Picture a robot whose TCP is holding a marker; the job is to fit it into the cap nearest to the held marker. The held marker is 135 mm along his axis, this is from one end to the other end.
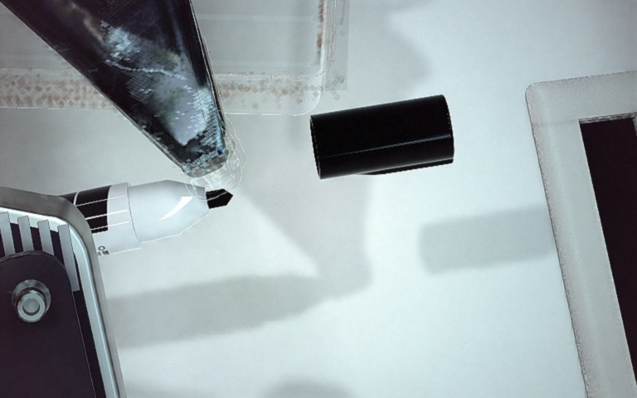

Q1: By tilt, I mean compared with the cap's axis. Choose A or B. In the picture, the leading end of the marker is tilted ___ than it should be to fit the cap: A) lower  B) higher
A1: B
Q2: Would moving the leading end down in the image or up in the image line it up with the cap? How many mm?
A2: up, 8 mm
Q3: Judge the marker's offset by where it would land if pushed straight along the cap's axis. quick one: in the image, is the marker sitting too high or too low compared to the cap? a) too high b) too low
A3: b
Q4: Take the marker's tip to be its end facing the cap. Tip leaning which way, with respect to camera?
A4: Toward the camera.
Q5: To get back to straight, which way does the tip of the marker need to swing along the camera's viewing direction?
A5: Away from the camera
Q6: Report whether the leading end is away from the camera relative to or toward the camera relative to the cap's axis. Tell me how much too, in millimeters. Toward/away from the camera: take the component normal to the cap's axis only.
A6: Hard to tell from this view: somewhere between 4 mm toward and 13 mm away. A closer look or another angle would help.
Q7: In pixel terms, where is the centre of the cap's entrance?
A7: (314, 147)
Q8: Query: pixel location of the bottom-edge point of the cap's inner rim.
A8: (319, 177)
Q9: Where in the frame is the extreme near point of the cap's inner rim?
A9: (316, 147)
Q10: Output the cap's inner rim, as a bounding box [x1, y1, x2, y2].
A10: [309, 118, 319, 177]
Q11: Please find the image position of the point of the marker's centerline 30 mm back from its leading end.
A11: (105, 220)
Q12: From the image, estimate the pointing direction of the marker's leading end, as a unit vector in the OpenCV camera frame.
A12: [0.98, -0.19, -0.04]
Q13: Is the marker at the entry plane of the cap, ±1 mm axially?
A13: no
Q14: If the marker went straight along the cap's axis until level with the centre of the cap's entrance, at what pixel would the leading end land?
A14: (319, 181)
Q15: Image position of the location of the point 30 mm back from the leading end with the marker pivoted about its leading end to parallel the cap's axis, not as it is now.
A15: (103, 215)
